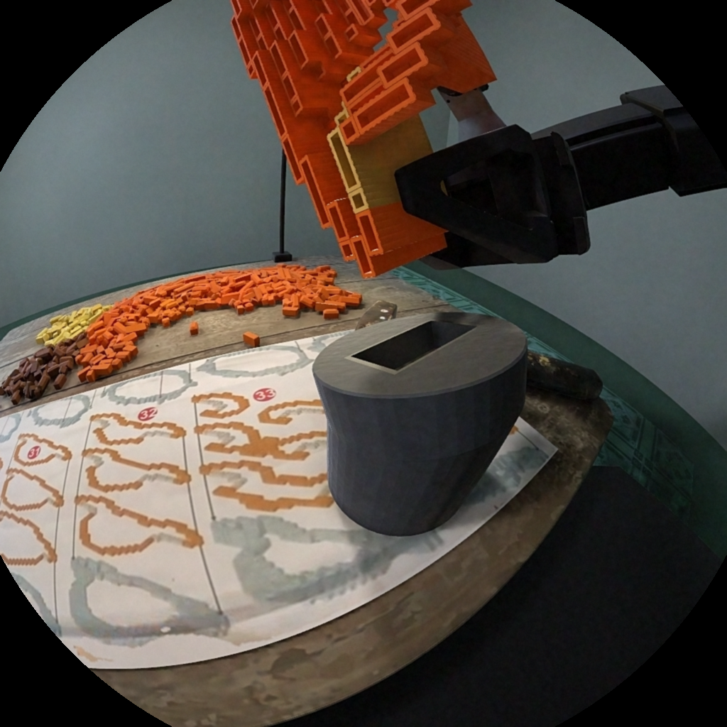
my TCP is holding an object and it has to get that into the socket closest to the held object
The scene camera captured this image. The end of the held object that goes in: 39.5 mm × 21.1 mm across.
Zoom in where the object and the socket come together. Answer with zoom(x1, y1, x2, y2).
zoom(230, 0, 680, 450)
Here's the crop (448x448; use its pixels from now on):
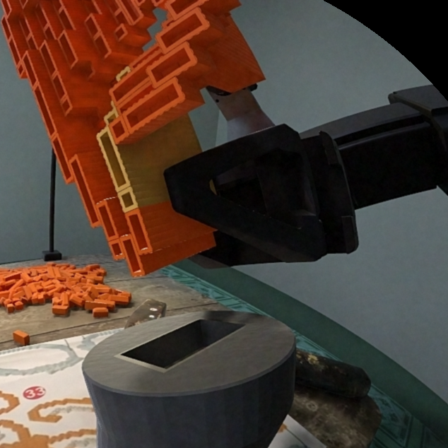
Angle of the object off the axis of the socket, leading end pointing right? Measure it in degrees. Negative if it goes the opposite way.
+6
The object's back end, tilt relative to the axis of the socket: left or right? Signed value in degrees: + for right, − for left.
-6
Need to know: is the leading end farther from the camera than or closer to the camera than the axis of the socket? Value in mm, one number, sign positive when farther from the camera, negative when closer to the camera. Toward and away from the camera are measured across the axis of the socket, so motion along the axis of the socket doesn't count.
+10.5
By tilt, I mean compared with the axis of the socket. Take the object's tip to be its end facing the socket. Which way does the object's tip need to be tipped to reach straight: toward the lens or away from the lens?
Toward the lens, by 5°.
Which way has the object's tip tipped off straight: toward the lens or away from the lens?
Away from the lens, by 5°.
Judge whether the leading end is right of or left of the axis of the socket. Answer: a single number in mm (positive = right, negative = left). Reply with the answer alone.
+1.8
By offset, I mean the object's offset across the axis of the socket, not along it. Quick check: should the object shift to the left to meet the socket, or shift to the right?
It should shift to the left.
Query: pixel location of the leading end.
(178, 259)
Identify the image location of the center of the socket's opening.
(186, 338)
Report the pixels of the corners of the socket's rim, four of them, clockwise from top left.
(119, 354), (199, 319), (246, 324), (166, 369)
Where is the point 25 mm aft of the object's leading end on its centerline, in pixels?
(158, 194)
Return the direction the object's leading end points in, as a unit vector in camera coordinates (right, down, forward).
[0.31, 0.85, 0.42]
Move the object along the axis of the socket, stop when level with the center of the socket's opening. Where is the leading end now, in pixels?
(190, 329)
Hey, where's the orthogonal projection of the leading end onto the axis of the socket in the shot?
(173, 262)
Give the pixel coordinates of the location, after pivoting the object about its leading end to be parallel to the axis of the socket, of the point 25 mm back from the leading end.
(165, 193)
